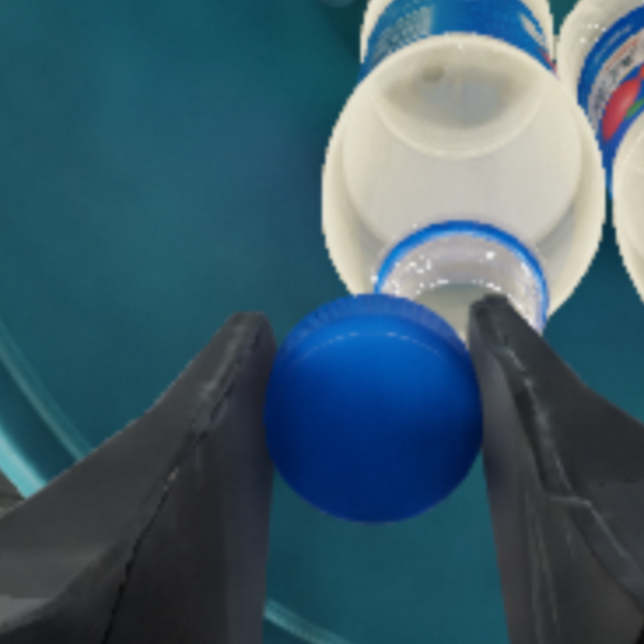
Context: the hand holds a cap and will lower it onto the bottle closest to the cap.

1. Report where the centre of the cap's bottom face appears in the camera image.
x=373, y=394
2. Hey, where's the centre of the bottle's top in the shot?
x=460, y=342
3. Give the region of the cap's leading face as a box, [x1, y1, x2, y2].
[268, 292, 478, 491]
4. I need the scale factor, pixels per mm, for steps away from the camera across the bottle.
5.3
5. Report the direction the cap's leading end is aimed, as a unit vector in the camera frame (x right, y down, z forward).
[0.02, -0.22, 0.98]
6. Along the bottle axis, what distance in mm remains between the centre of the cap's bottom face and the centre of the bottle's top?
21 mm
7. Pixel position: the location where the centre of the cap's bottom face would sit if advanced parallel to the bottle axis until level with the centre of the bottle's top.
x=382, y=322
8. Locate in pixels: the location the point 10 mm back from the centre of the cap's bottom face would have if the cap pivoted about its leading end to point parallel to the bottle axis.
x=368, y=435
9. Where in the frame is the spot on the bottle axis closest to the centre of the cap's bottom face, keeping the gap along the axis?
x=461, y=416
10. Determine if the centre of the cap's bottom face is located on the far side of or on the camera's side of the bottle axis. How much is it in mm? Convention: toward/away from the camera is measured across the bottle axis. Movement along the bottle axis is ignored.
3 mm to the camera's side
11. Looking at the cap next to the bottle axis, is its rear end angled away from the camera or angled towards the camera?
Towards
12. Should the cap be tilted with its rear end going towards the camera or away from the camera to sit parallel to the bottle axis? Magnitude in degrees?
14.1° away
